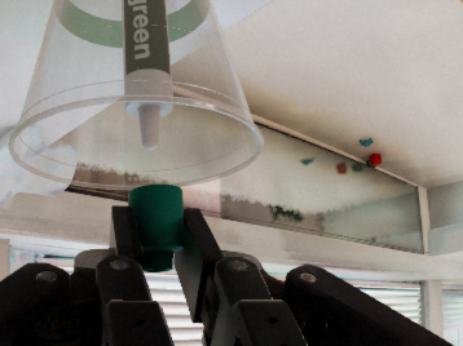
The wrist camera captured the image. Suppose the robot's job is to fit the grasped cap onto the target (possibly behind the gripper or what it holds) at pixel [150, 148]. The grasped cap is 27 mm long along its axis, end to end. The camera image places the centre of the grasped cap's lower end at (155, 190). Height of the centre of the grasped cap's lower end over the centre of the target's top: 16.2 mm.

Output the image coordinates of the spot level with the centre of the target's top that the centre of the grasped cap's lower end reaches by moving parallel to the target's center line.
(154, 146)
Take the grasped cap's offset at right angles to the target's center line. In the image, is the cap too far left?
No
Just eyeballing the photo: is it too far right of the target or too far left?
It's too far right.
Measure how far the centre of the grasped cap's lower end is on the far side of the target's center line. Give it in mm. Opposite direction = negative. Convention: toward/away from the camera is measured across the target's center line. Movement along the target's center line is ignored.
-2.7
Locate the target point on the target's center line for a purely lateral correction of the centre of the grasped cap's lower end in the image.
(151, 192)
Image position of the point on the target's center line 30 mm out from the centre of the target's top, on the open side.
(152, 232)
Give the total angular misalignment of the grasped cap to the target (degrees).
1
